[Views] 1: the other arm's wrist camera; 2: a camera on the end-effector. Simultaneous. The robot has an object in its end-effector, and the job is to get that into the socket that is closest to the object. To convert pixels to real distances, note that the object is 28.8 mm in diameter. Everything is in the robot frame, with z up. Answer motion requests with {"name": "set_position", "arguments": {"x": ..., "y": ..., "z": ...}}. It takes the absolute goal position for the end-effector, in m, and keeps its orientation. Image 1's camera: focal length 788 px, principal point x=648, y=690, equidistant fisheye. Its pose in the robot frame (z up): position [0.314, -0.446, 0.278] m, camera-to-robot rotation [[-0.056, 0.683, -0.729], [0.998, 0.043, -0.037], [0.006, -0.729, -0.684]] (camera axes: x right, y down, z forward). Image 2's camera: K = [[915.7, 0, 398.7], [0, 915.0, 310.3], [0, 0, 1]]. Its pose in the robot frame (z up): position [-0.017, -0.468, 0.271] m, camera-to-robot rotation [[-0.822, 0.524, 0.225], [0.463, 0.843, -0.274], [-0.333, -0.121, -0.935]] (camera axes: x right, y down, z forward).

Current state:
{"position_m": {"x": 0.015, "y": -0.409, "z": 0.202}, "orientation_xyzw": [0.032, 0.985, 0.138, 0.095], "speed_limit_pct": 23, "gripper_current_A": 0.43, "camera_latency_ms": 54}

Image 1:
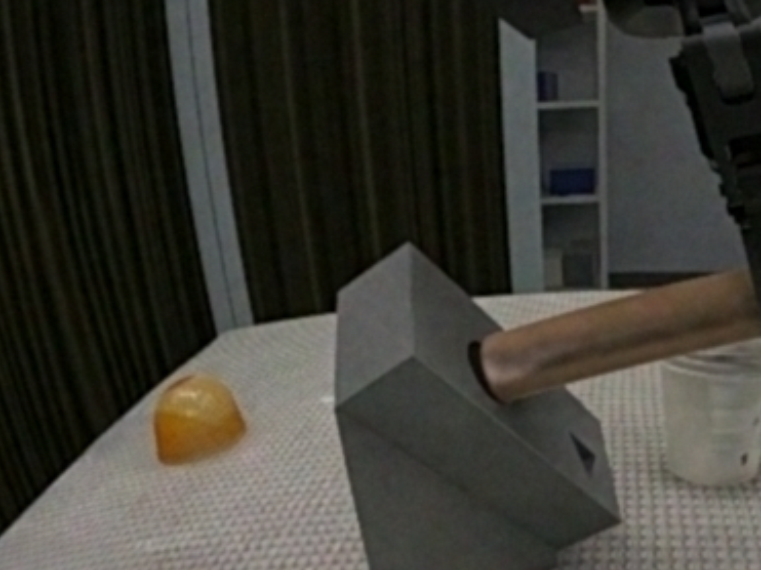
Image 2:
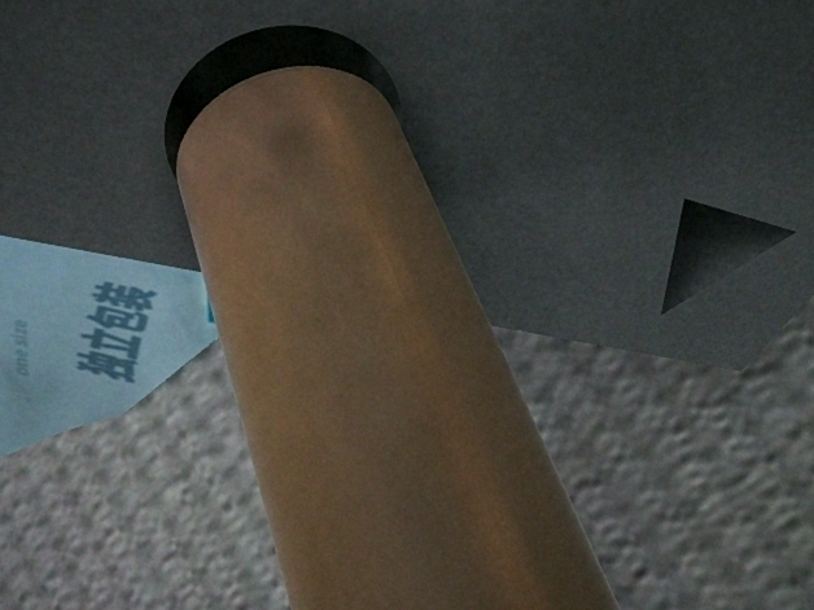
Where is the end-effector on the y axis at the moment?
-0.409 m
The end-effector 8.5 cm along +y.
{"name": "set_position", "arguments": {"x": 0.015, "y": -0.324, "z": 0.202}}
